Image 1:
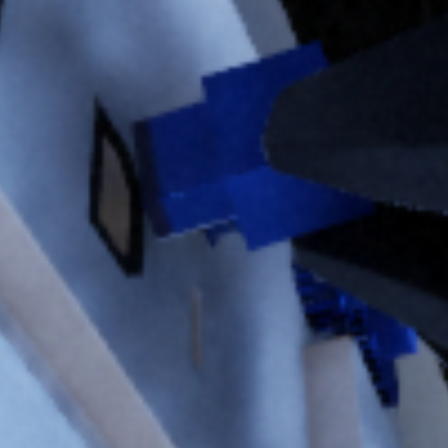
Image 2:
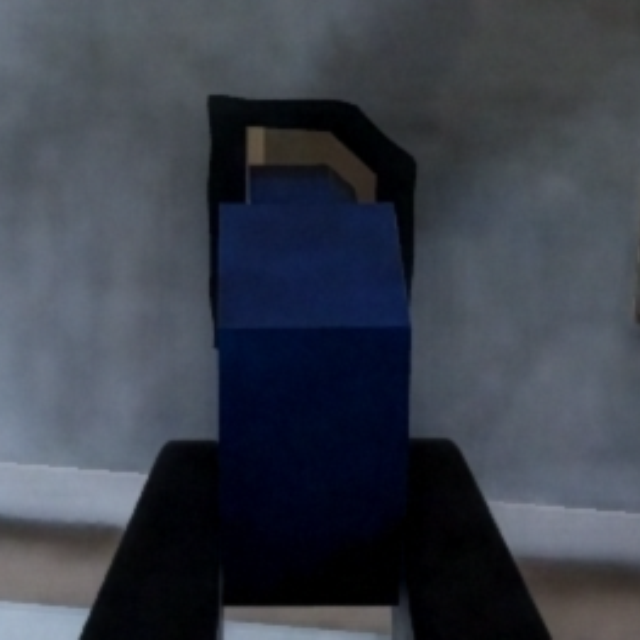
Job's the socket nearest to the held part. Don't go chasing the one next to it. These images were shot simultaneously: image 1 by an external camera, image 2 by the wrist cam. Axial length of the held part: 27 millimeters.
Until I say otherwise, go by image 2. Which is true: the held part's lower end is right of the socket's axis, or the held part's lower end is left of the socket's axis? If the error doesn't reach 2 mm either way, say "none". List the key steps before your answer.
Leading end at (301, 263), socket at (309, 232)
Gap along the axis ≈ 3.9 mm
Pushed straight in, it lands at (306, 233)
Its miss has a component of 3.0 px left
Scale that way ≈ 12.97 px/mm
Offset = 3.0 / 12.97 = 0.2 mm
=> none
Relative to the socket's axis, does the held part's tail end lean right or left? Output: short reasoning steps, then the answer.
Leading end at (301, 263)
20 mm back along its center line: (308, 411)
If it were straight, that would be at (271, 436)
The difference has a component of 33.1 px right
At about 14.99 px/mm, that's 33.1 / 14.99 = 2.2 mm
Its tail end leans asin(2.2 / 20) = 6° that way, so its leading end points left
=> Right
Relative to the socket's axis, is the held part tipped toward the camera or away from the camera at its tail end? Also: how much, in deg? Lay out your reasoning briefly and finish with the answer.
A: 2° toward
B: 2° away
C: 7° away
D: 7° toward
Leading end at (301, 263)
20 mm back along its center line: (308, 411)
If it were straight, that would be at (271, 436)
The difference has a component of 28.2 px toward the camera
At about 11.79 px/mm, that's 28.2 / 11.79 = 2.4 mm
Its tail end leans asin(2.4 / 20) = 7° that way, so its leading end points away from the camera
=> D
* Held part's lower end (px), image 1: (146, 185)
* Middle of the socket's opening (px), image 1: (118, 195)
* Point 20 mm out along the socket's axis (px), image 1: (264, 145)
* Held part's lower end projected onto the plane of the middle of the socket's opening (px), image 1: (118, 194)
